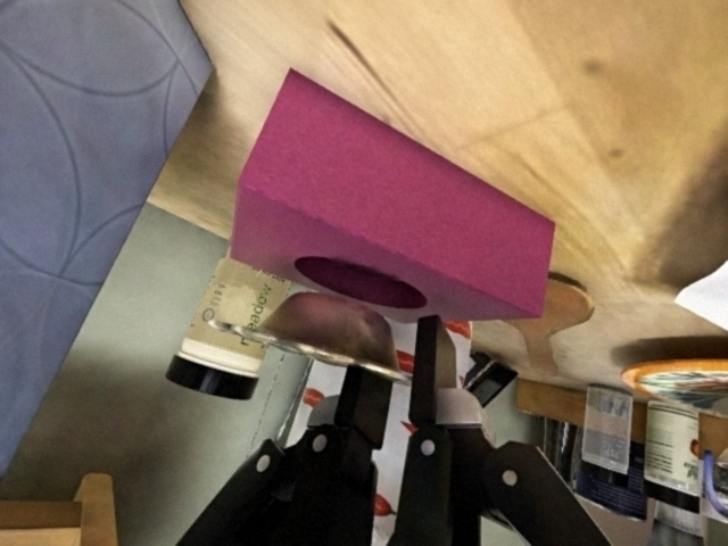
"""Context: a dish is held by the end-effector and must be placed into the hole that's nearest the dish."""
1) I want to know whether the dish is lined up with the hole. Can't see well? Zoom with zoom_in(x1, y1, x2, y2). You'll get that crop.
zoom_in(200, 150, 490, 440)
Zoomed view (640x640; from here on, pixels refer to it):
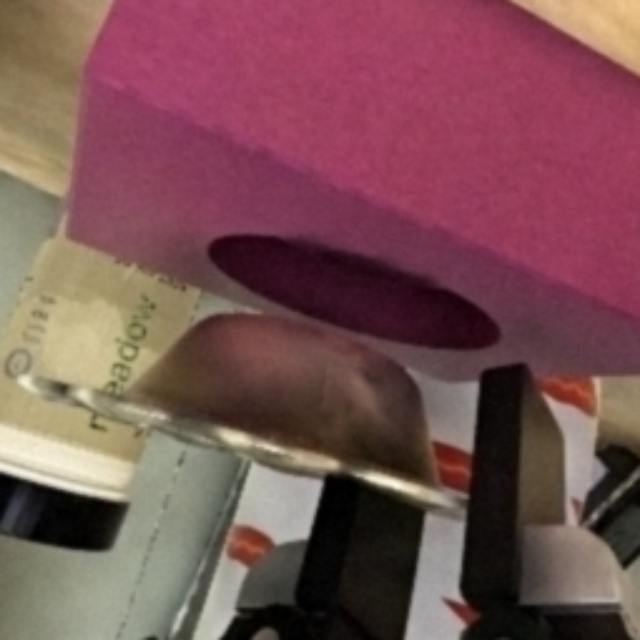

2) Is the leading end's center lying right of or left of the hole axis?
Left

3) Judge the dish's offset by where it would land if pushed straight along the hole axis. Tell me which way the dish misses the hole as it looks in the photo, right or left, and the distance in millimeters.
Left, 5 millimeters

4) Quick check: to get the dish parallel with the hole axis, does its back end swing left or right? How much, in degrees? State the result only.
1° left

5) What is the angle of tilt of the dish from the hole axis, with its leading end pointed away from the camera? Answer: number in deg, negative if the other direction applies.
1

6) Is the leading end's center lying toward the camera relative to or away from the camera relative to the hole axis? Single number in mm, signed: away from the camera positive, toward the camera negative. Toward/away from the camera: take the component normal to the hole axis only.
-3

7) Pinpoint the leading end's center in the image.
[312, 343]

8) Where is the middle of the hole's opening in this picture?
[351, 299]

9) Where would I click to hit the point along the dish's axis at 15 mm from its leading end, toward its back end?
[289, 418]

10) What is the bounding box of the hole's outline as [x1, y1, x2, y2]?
[207, 234, 500, 349]

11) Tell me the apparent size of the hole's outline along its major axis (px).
306

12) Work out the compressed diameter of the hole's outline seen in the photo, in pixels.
75

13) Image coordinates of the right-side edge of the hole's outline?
[495, 344]

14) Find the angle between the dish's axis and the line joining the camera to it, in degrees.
80

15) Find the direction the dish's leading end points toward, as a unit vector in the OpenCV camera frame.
[0.27, -0.92, 0.29]

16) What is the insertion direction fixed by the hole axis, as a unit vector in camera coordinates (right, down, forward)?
[0.28, -0.92, 0.28]

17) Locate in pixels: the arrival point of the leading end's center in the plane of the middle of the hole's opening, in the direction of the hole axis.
[329, 288]
